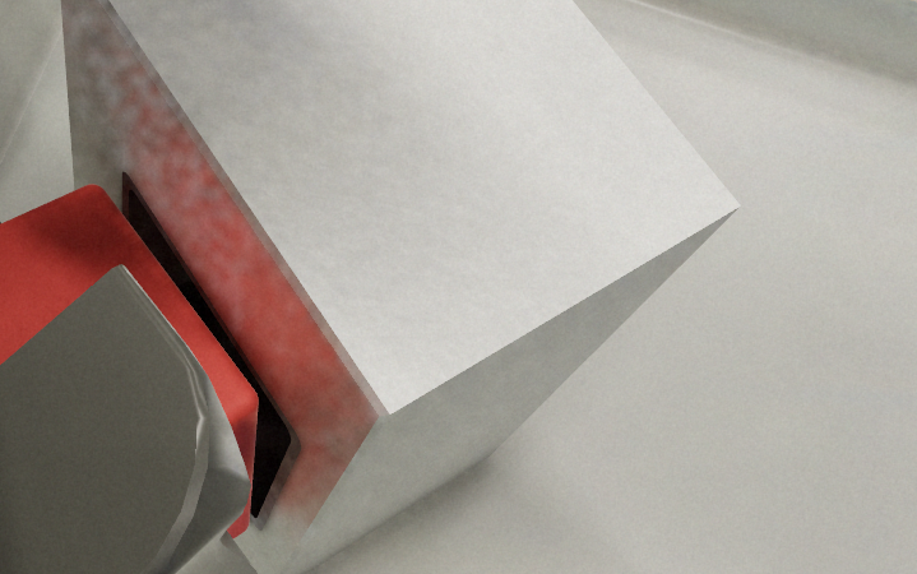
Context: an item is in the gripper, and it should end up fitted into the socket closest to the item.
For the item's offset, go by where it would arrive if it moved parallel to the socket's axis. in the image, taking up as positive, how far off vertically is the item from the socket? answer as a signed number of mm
+2 mm

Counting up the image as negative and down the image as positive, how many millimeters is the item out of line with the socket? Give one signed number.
-2 mm

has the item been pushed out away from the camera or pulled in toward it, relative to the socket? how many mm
pulled in toward the camera, 4 mm

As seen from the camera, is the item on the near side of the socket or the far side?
near

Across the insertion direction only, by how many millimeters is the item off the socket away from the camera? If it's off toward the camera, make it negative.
-4 mm
